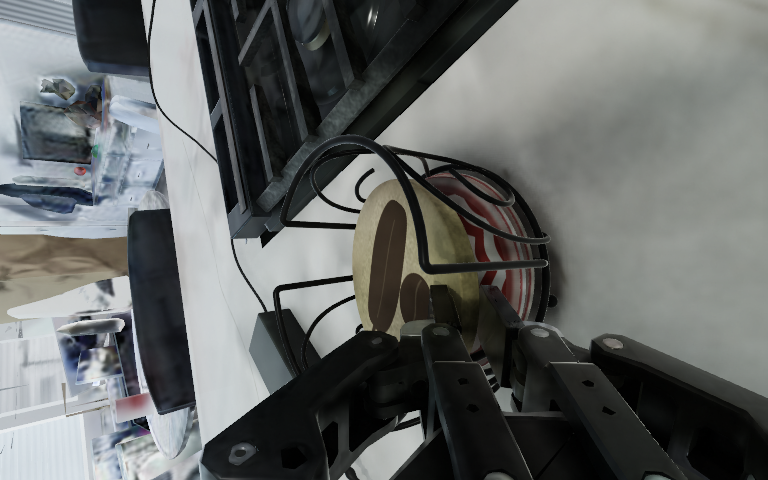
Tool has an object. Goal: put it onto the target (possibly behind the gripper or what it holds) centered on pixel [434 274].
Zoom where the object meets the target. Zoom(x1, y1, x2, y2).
zoom(240, 40, 620, 420)
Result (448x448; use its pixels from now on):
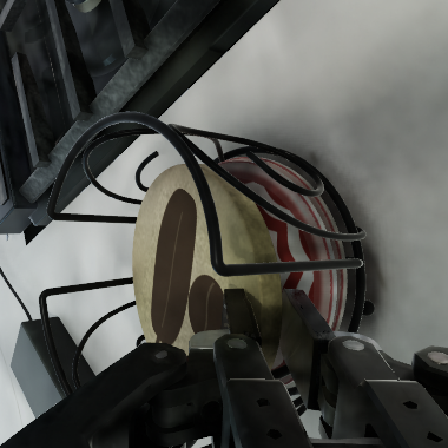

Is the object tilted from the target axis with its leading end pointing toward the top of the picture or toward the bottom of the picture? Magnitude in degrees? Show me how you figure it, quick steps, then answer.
Leading end at (202, 283)
10 mm back along its center line: (181, 286)
If it were straight, that would be at (184, 285)
The difference has a component of 0.3 px toward the bottom of the picture
At about 2.46 px/mm, that's 0.3 / 2.46 = 0.1 mm
Its rear end leans asin(0.1 / 10) = 1° that way, so its leading end points toward the top of the picture
Answer: Up, 1°

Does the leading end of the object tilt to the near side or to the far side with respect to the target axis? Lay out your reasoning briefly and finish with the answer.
If it were straight, the object would be seen about 47° from end-on
It's seen about 58° from end-on
Its rear end leans 58 - 47 = 11° to the far side, so its leading end points to the near side
Answer: Near side
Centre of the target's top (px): (229, 276)
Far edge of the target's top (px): (158, 285)
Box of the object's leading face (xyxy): [148, 164, 283, 404]
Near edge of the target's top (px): (330, 263)
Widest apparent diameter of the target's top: 235 px
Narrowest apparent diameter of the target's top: 172 px
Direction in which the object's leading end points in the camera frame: [0.87, -0.07, 0.48]
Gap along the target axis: 16.7 mm
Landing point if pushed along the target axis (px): (229, 279)
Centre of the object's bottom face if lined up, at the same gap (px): (201, 279)
